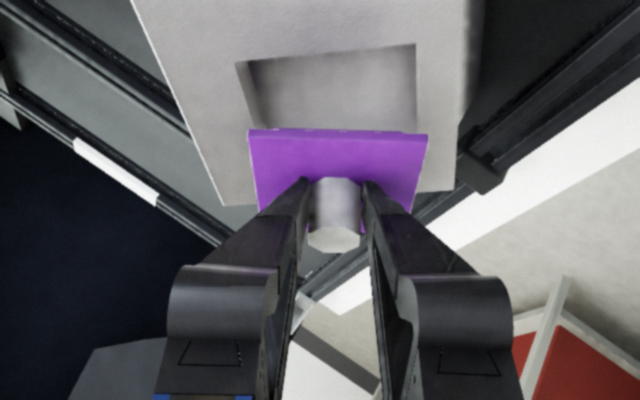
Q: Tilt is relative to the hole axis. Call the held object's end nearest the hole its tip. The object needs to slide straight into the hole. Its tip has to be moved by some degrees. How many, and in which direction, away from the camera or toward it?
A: 5 degrees, away from the camera.

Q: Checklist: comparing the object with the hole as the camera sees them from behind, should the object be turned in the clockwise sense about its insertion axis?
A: No

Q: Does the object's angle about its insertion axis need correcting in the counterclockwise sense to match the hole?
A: Yes.

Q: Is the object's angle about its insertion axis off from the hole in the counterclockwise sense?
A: No.

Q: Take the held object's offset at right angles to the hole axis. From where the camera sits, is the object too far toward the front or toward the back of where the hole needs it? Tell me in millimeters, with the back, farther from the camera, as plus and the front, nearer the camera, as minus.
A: +5.6 mm

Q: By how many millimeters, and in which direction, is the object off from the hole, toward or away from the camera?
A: 5.6 mm away from the camera

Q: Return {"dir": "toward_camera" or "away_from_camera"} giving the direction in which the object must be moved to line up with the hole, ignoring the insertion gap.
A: {"dir": "toward_camera"}
